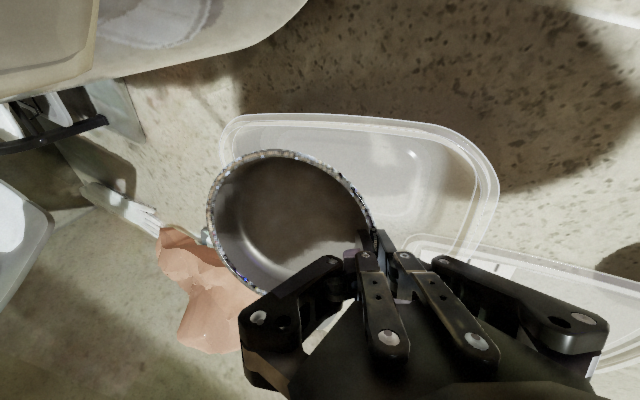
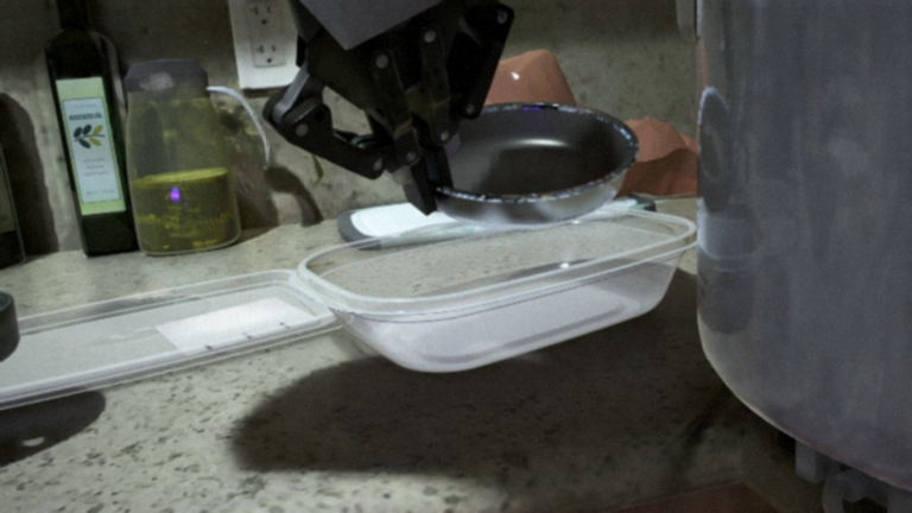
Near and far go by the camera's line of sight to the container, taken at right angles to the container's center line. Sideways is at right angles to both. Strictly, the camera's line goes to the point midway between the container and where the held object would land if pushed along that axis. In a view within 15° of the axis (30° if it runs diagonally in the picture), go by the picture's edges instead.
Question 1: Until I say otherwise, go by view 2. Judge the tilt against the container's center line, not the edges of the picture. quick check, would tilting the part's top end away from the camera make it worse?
no
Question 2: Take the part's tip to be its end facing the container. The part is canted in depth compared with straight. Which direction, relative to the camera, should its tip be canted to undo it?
Toward the camera
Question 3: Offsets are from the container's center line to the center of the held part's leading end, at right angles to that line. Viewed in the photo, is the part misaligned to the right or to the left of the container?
Right
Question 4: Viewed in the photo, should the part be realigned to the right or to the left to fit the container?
Left
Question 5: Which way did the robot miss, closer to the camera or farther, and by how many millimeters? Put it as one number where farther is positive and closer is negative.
+7 mm
